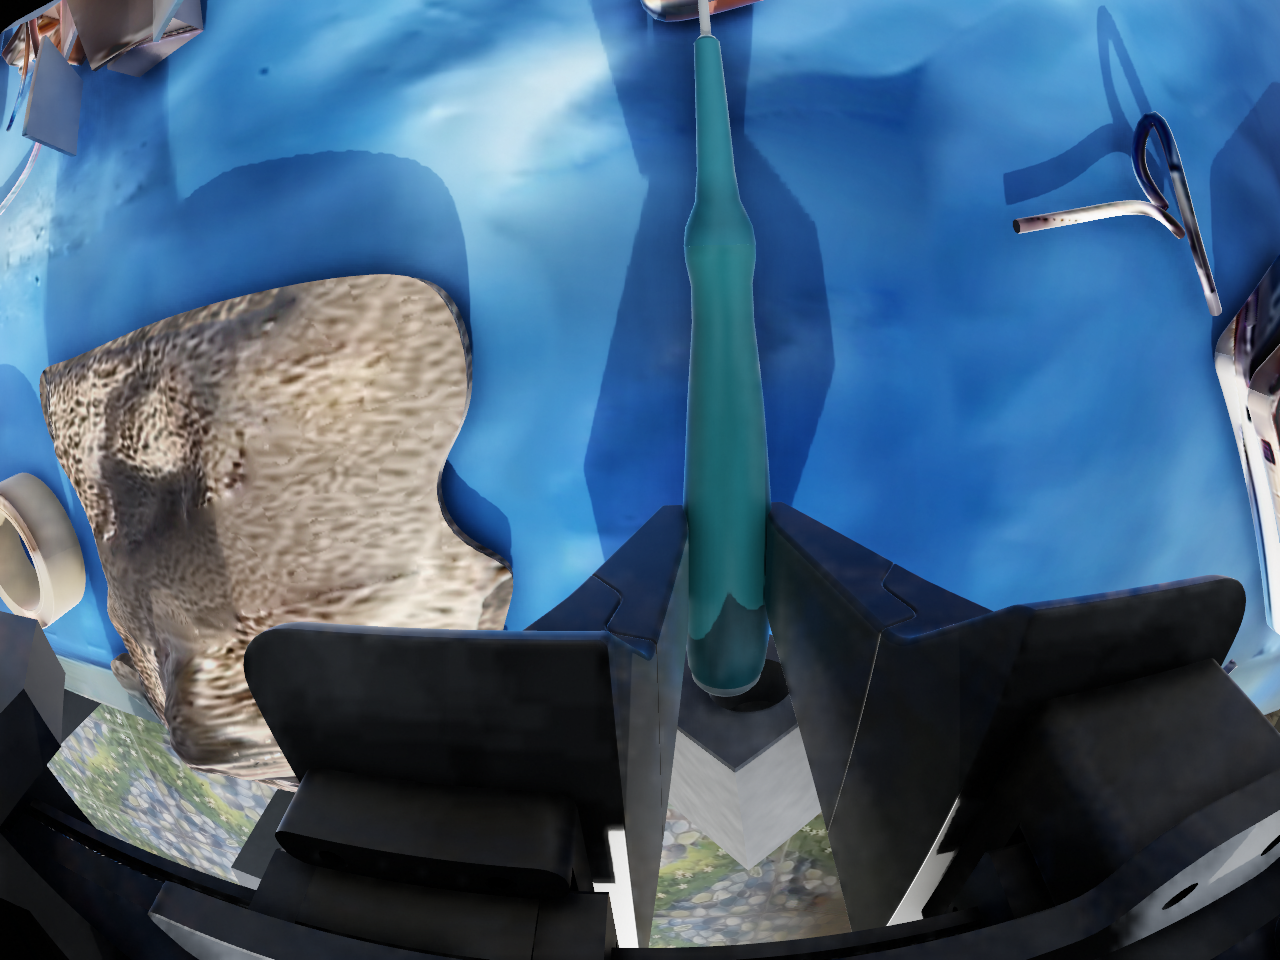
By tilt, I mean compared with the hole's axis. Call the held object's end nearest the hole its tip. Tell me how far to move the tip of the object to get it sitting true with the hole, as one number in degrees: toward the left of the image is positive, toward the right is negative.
-7°
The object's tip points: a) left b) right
a
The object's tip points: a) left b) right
a
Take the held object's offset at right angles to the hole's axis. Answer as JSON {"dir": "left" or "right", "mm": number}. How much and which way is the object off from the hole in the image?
{"dir": "left", "mm": 4.8}
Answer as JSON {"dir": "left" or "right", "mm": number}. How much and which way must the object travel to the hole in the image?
{"dir": "right", "mm": 4.8}
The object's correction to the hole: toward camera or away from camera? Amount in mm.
Away from camera, 1.4 mm.
